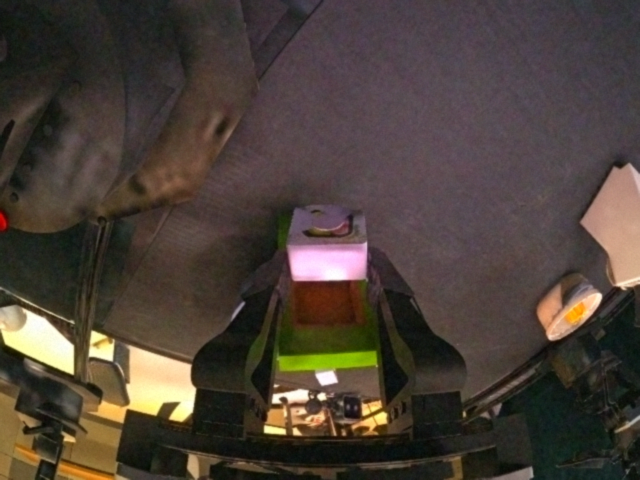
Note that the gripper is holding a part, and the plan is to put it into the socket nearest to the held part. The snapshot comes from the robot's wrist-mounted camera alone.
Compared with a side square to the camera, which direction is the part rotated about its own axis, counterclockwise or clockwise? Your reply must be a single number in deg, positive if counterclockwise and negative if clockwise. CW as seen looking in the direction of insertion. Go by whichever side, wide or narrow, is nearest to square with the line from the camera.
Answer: -5
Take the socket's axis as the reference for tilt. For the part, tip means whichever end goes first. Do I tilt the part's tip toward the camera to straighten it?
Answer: No.
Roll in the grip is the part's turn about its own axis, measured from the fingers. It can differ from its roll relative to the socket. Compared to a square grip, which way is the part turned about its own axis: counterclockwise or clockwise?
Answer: clockwise
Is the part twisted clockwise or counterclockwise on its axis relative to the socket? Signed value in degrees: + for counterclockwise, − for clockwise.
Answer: -9
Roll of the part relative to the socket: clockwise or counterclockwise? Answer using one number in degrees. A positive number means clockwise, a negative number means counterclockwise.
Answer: +9
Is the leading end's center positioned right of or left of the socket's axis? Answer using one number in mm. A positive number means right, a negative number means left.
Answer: -0.7
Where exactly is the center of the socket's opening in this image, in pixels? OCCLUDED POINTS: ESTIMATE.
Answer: (326, 296)
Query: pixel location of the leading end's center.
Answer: (330, 256)
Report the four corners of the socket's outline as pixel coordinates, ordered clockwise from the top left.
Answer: (293, 274), (351, 272), (363, 321), (296, 324)
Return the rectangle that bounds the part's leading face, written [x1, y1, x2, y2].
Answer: [291, 235, 366, 281]
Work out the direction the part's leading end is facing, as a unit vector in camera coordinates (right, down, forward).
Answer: [0.07, 0.82, 0.57]
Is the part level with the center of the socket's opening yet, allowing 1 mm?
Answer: no
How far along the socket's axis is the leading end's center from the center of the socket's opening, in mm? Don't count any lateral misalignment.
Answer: 33.1 mm
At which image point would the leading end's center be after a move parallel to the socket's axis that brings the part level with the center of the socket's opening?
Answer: (325, 296)
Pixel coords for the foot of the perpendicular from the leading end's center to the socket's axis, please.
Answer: (331, 256)
